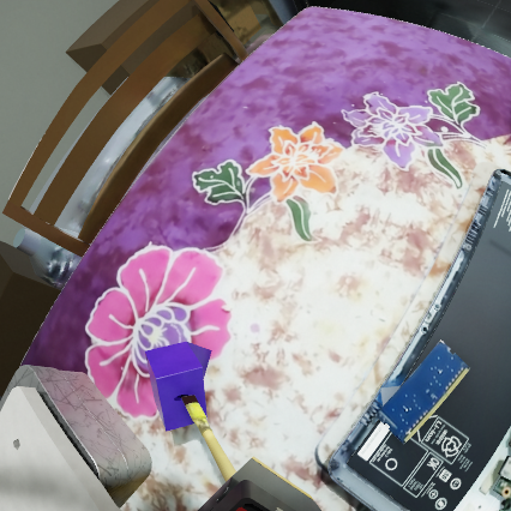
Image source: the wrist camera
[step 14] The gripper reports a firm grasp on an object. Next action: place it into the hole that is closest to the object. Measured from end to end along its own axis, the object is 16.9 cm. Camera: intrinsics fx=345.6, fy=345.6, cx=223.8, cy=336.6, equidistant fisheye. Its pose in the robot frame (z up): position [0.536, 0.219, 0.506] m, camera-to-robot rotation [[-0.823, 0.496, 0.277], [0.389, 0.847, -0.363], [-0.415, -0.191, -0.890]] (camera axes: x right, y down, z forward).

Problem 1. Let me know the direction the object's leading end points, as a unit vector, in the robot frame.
[0.33, -0.80, -0.50]

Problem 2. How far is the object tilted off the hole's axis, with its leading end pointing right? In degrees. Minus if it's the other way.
0

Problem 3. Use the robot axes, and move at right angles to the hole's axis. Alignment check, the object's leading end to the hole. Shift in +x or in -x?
+x

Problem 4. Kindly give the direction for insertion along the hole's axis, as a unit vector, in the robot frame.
[0.32, -0.81, -0.48]

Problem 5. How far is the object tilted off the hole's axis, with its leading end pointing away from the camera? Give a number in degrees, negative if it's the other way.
+1
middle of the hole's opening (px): (181, 397)
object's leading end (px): (187, 396)
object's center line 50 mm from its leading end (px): (212, 443)
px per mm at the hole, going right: 1.4
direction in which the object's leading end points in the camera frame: [-0.37, -0.42, 0.82]
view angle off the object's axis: 39°
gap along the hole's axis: 4.2 mm
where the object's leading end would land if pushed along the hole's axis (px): (186, 393)
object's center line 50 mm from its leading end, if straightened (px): (213, 444)
